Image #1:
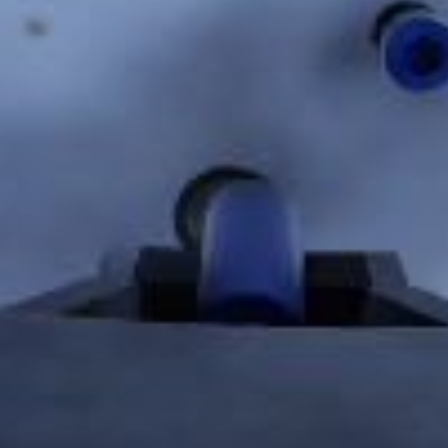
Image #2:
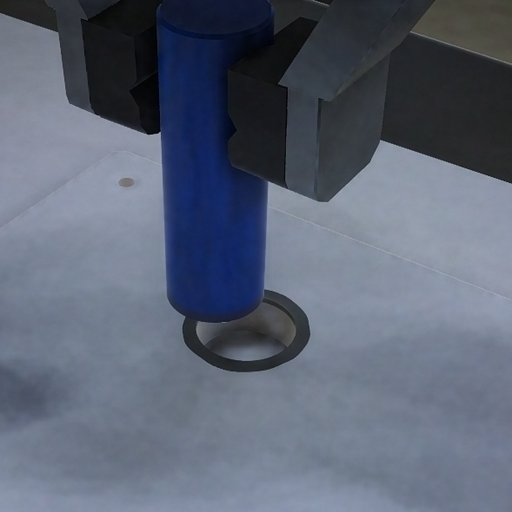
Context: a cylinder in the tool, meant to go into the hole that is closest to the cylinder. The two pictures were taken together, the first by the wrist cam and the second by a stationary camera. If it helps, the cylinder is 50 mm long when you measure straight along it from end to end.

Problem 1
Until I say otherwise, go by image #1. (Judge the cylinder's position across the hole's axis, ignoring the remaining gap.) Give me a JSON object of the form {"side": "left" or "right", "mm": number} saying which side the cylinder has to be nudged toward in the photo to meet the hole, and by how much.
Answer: {"side": "left", "mm": 3.7}

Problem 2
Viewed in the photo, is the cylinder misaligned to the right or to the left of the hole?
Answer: Right

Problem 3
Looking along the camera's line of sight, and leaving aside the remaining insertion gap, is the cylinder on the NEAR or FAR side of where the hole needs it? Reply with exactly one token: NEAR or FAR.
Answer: NEAR
